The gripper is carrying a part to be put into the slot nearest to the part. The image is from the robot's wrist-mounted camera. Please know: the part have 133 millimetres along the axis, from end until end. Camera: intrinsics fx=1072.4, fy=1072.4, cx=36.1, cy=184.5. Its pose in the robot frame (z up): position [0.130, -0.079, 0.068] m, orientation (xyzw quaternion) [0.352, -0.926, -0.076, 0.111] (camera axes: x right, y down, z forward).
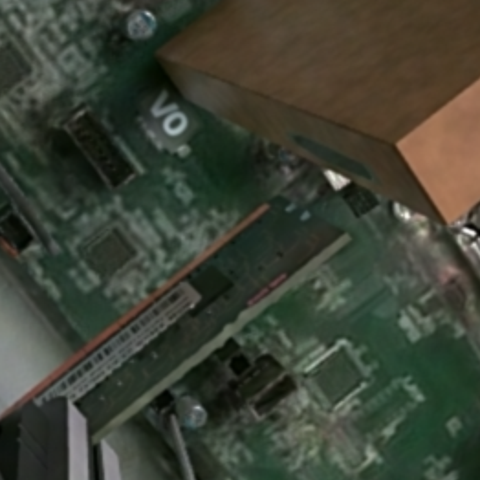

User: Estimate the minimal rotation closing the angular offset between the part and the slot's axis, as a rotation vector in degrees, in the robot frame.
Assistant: [-1, 0, -1]
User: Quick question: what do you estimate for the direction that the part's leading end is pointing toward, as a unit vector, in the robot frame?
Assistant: [-0.16, -0.99, -0.01]
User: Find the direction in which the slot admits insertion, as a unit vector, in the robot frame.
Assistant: [-0.18, -0.98, 0.00]
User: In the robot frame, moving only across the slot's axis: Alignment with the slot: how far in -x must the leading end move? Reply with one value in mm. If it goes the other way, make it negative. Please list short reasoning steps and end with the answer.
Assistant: Move down in the image ≈ -6.4 mm, along [-0.89, 0.16, 0.42]
Move away from the camera ≈ -1.9 mm, along [-0.41, 0.07, -0.91]
x: -6.4 × -0.89 + -1.9 × -0.41 = 6.5 mm
So: -6.5
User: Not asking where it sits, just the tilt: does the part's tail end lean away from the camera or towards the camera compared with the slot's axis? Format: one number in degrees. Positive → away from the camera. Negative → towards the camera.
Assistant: 0
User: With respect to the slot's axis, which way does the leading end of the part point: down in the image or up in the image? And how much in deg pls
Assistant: Up, 1°
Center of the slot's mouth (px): (328, 155)
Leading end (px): (311, 214)
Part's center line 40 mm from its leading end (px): (137, 354)
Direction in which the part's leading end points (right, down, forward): [0.78, -0.63, -0.01]
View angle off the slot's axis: 78°
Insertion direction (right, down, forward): [0.79, -0.62, -0.02]
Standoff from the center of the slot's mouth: 8.7 mm
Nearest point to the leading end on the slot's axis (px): (289, 185)
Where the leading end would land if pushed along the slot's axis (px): (350, 184)
